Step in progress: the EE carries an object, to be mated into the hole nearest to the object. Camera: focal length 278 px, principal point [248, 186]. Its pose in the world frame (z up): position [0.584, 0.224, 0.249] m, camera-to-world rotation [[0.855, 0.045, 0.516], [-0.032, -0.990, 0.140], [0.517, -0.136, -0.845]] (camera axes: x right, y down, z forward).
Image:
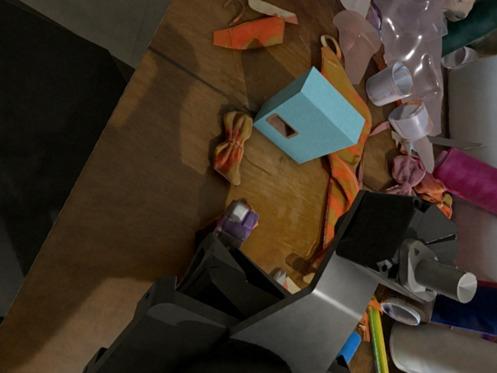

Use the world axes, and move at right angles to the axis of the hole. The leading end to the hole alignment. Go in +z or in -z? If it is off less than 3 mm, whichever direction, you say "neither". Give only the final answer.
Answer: -z

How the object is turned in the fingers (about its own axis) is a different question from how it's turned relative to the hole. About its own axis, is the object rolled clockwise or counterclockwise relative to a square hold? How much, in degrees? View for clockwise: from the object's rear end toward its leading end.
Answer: Counterclockwise, 3 degrees

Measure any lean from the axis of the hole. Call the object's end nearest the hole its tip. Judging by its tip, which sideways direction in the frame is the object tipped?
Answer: Right

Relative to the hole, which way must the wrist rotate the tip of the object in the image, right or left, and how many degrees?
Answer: Left, 5 degrees

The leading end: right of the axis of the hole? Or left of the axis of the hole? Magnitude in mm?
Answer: Right, 3.8 mm

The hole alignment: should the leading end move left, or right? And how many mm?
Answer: Left, 3.8 mm

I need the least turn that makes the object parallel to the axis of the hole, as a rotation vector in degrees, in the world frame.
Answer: [-14, 9, -2]

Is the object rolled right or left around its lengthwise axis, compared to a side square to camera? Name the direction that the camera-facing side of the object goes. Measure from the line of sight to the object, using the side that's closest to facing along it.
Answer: Right

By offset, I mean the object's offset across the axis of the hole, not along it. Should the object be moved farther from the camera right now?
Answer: Yes

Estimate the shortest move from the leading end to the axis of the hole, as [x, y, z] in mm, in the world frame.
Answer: [-0.7, 0.4, -7.5]

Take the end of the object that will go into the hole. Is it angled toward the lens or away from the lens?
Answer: Toward the lens

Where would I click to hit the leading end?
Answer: [246, 206]

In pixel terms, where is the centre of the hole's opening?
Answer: [281, 126]

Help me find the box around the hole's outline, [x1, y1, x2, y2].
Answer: [267, 114, 296, 137]

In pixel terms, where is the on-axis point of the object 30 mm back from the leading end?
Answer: [225, 241]

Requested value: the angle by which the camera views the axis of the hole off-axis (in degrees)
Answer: 53 degrees

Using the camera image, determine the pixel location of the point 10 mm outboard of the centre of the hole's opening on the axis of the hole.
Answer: [277, 135]

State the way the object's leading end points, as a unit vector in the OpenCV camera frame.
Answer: [0.52, -0.84, 0.12]

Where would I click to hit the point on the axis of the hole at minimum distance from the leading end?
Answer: [240, 206]

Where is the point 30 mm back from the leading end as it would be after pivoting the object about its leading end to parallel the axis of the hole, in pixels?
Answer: [228, 242]

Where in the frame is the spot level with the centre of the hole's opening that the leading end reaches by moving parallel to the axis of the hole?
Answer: [287, 124]
